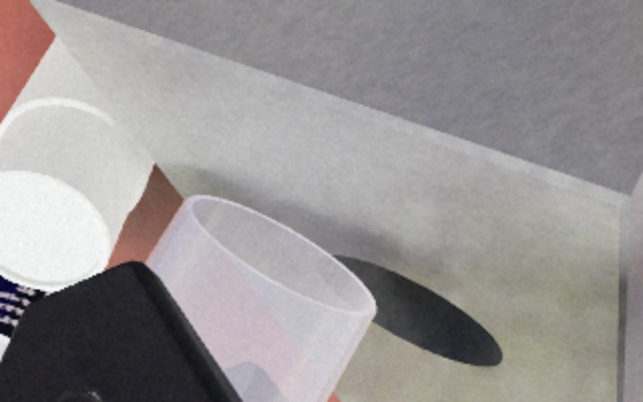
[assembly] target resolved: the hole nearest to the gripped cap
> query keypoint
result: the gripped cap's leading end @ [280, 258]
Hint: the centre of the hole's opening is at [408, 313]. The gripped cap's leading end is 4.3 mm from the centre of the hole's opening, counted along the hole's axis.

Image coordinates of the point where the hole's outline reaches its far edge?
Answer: [390, 332]
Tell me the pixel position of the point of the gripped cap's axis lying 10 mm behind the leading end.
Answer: [236, 332]
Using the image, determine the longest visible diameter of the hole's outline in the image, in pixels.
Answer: 209 px
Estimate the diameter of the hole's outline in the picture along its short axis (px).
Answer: 57 px
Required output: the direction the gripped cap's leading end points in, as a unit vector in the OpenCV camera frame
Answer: [0.47, -0.85, 0.24]
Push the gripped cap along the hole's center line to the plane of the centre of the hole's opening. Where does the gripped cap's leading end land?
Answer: [298, 227]
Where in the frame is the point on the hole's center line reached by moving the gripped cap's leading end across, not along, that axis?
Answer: [392, 342]
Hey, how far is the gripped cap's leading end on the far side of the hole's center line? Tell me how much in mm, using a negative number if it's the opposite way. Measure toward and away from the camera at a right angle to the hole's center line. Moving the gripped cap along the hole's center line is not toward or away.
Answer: -8.9
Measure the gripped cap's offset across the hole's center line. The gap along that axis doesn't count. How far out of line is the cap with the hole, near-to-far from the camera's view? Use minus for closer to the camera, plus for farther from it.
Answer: -8.9 mm
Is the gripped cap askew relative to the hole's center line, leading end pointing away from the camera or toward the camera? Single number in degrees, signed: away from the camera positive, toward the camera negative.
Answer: 0
